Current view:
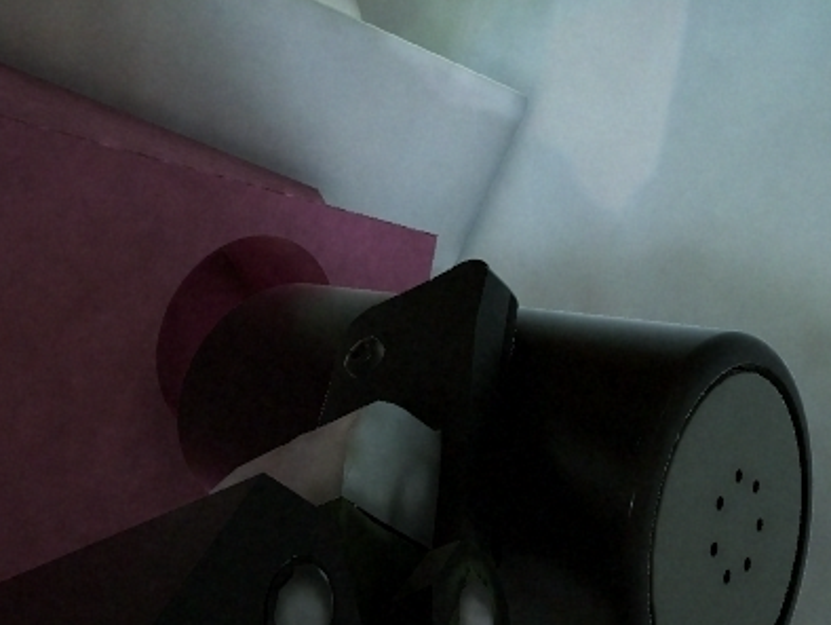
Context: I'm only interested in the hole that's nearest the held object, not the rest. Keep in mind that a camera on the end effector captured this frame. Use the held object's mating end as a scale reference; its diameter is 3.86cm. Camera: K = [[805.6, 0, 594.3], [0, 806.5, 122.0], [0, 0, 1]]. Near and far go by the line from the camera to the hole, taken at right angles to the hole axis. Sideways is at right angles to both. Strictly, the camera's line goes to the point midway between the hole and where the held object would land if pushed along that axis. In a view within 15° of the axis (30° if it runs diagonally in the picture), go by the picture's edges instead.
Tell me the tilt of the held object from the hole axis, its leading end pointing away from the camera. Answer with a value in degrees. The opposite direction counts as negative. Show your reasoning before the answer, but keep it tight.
If it were straight, the held object would be seen about 40° from end-on
It's seen about 33° from end-on
Its rear end leans 40 - 33 = 7° nearer to the camera, so its leading end points further from the camera
Final answer: 7

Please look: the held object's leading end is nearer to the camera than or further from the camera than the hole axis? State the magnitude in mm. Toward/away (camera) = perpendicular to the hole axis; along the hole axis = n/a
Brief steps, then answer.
Leading end at [286, 391], hole at [255, 336]
Gap along the axis ≈ 20.5 mm
Pushed straight in, it lands at [217, 376]
Its miss has a component of 24.0 px nearer to the camera
Scale that way ≈ 4.4 px/mm
Offset = 24.0 / 4.4 = 5.5 mm
Final answer: 5.5 mm nearer

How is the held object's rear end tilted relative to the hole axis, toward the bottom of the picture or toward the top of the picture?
down
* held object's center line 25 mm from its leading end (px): [371, 416]
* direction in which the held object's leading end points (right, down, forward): [-0.77, 0.05, 0.63]
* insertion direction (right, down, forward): [-0.85, 0.03, 0.53]
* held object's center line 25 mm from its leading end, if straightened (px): [387, 414]
